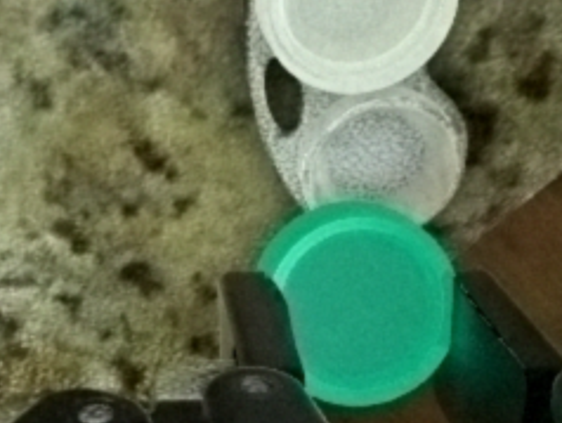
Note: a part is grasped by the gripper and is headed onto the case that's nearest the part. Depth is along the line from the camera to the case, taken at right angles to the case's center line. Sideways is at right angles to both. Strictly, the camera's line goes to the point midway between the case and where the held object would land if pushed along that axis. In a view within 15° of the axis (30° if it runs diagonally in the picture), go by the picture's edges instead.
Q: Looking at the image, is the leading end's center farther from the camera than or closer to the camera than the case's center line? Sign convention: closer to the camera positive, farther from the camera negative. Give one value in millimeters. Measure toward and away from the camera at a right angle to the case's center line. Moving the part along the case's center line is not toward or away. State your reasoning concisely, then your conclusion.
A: Leading end at (349, 298), case at (383, 172)
Gap along the axis ≈ 24.3 mm
Pushed straight on, it lands at (322, 218)
Its miss has a component of 21.0 px farther from the camera
Scale that way ≈ 4.85 px/mm
Offset = 21.0 / 4.85 = 4.3 mm
=> -4.3
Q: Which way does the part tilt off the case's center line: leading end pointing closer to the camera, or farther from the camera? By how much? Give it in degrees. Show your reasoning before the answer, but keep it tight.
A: Leading end at (349, 298)
10 mm back along its center line: (363, 312)
If it were straight, that would be at (362, 337)
The difference has a component of 19.9 px closer to the camera
At about 5.3 px/mm, that's 19.9 / 5.3 = 3.8 mm
Its back end leans asin(3.8 / 10) = 22° that way, so its leading end points farther from the camera
=> 22 degrees farther
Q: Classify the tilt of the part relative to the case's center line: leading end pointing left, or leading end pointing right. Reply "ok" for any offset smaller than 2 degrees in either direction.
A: Left
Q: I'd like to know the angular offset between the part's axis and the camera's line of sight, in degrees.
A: 16
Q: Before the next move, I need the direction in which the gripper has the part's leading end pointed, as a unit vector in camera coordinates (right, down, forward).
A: [-0.01, -0.14, 0.99]
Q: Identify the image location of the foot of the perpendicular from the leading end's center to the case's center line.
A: (418, 249)
